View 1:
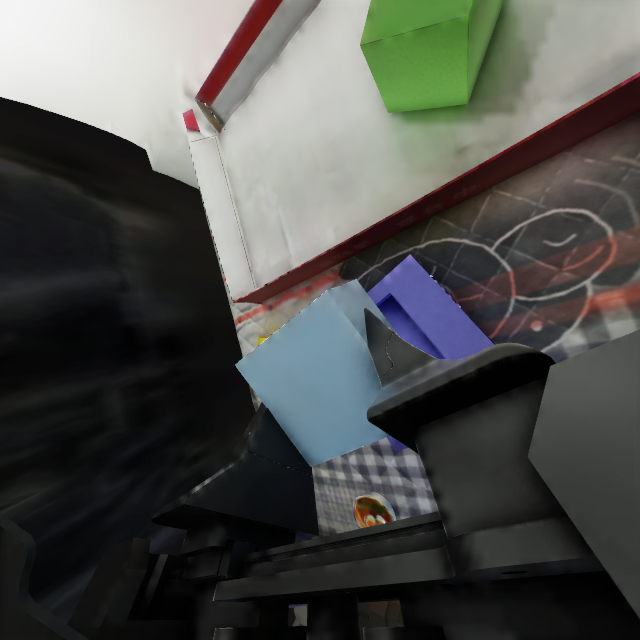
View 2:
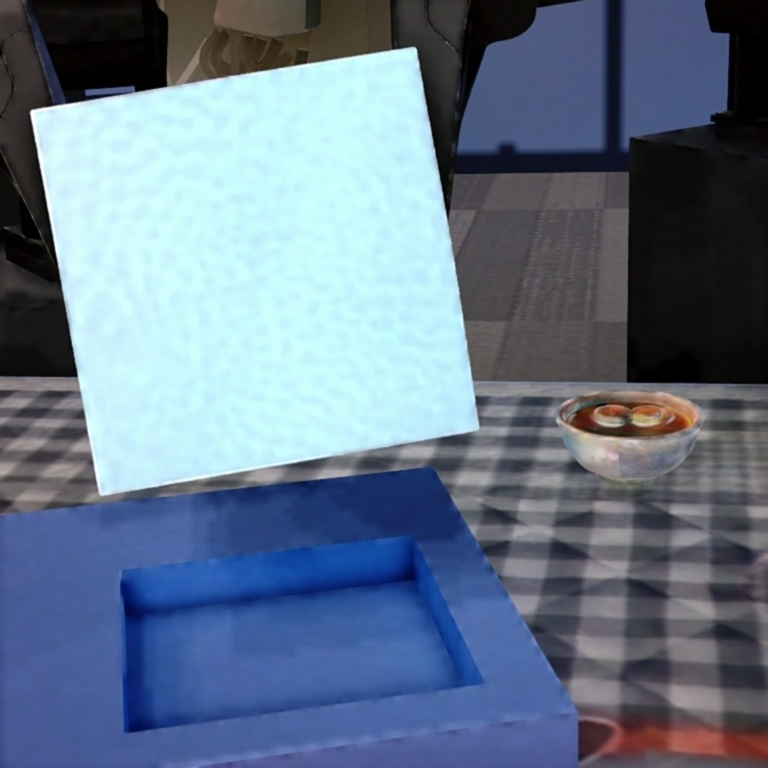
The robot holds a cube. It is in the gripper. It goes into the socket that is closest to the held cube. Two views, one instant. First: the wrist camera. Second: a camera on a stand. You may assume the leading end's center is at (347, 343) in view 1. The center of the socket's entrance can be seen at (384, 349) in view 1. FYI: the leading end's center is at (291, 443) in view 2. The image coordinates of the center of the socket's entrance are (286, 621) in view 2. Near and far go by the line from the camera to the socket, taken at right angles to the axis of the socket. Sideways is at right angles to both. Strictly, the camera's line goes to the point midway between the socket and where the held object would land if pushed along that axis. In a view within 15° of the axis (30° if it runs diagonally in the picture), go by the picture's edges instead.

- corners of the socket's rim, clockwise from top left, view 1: (334, 338), (389, 292), (448, 362), (378, 402)
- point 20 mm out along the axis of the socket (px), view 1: (375, 354)
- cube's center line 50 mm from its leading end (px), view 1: (324, 379)
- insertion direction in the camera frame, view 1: [0.54, -0.07, 0.84]
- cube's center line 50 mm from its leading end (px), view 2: (241, 157)
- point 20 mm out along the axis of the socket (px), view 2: (279, 527)
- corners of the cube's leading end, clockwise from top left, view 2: (140, 453), (440, 401), (481, 430), (98, 497)
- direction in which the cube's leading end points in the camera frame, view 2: [0.16, 0.98, 0.07]
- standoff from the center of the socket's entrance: 43 mm
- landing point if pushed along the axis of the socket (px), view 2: (306, 659)
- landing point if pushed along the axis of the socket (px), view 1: (370, 334)

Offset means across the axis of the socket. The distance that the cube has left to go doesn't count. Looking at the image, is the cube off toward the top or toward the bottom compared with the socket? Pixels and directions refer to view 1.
It's off toward the top of the image.

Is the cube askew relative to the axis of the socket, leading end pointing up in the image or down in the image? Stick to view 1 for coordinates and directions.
up

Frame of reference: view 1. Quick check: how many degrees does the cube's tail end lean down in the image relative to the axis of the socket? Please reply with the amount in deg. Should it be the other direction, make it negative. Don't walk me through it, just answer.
14

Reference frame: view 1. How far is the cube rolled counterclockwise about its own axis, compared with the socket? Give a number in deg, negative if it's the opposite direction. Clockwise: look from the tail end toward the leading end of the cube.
-5

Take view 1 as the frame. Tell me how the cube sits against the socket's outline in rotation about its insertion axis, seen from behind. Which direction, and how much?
Clockwise, 5 degrees

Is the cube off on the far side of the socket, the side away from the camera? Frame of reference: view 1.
Yes

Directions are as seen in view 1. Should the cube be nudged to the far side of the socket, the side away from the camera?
No

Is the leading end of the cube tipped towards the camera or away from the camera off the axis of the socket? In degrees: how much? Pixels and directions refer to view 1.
away, 7°

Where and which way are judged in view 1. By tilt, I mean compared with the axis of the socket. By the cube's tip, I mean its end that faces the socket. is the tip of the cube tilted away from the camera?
yes
